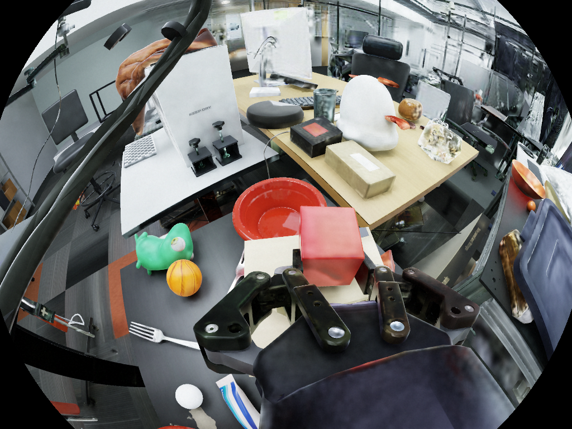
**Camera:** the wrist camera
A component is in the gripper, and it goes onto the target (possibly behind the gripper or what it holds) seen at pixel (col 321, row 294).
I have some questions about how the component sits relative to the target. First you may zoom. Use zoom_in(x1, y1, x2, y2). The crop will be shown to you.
zoom_in(150, 119, 460, 429)
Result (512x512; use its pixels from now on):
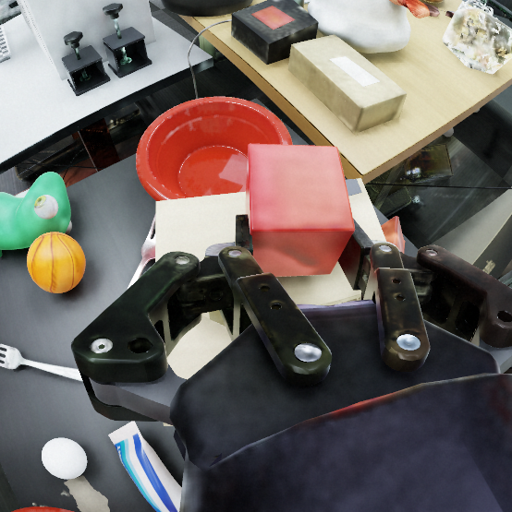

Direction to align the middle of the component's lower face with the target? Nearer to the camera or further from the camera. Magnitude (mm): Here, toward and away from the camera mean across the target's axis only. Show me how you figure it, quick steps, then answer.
Lower end at [286, 237], target at [283, 289]
Gap along the axis ≈ 14.4 mm
Pushed straight on, it lands at [283, 248]
Its miss has a component of 40.2 px further from the camera
Scale that way ≈ 1.58 px/mm
Offset = 40.2 / 1.58 = 25.4 mm
Final answer: Nearer, 25.4 mm

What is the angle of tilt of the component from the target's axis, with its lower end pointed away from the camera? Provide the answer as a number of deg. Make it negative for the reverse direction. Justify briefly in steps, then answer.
If it were straight, the component would be seen about 29° from end-on
It's seen about 26° from end-on
Its rear end leans 29 - 26 = 3° nearer to the camera, so its lower end points further from the camera
Final answer: +3

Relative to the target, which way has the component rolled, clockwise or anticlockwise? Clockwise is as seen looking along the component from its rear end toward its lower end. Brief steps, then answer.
Across its lower end, its midline runs from [245, 238] to [325, 235]
Matched to the target, that would run from [246, 242] to [324, 231]
So it's rolled about 7° clockwise
Final answer: Clockwise

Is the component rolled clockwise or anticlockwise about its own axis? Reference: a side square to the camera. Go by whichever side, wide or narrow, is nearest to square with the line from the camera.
Anticlockwise

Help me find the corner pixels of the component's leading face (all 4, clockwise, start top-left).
[245, 202], [320, 199], [331, 274], [246, 278]

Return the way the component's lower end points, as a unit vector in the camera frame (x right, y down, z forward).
[0.05, 0.62, 0.78]

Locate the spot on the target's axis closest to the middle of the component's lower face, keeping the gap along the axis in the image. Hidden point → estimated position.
[286, 280]
